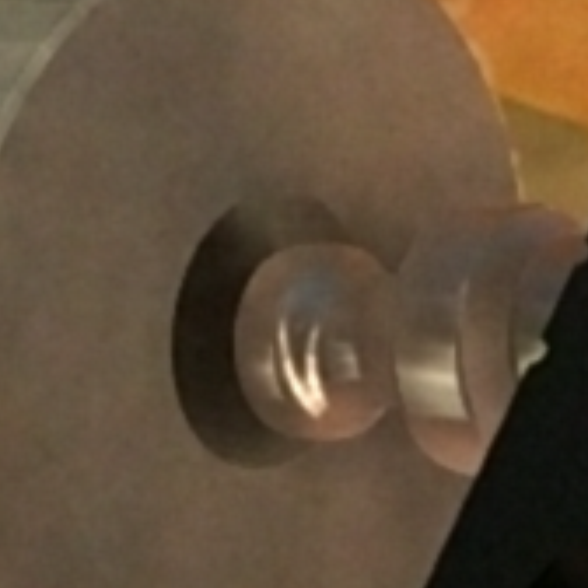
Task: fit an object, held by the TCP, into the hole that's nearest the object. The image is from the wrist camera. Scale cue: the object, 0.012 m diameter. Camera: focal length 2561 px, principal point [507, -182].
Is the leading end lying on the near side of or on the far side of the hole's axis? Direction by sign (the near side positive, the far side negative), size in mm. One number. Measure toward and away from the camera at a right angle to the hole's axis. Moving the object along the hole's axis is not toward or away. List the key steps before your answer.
Leading end at [282, 340], hole at [272, 327]
Gap along the axis ≈ 0.6 mm
Pushed straight in, it lands at [273, 339]
Its miss has a component of 3.2 px to the far side
Scale that way ≈ 14.18 px/mm
Offset = 3.2 / 14.18 = 0.2 mm
So: -0.2

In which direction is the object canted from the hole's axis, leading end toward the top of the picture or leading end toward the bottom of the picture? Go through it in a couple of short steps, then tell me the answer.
Leading end at [282, 340]
10 mm back along its center line: [441, 339]
If it were straight, that would be at [439, 364]
The difference has a component of 25.0 px toward the top of the picture
At about 22.25 px/mm, that's 25.0 / 22.25 = 1.1 mm
Its tail end leans asin(1.1 / 10) = 6° that way, so its leading end points toward the bottom of the picture
So: Down

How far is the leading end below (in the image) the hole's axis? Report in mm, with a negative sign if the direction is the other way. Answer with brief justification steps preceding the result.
Leading end at [282, 340], hole at [272, 327]
Gap along the axis ≈ 0.6 mm
Pushed straight in, it lands at [273, 339]
Its miss has a component of 11.4 px toward the bottom of the picture
Scale that way ≈ 21.09 px/mm
Offset = 11.4 / 21.09 = 0.5 mm
So: 0.5
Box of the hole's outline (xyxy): [171, 188, 365, 468]
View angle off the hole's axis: 47°
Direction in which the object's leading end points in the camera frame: [-0.78, 0.13, 0.61]
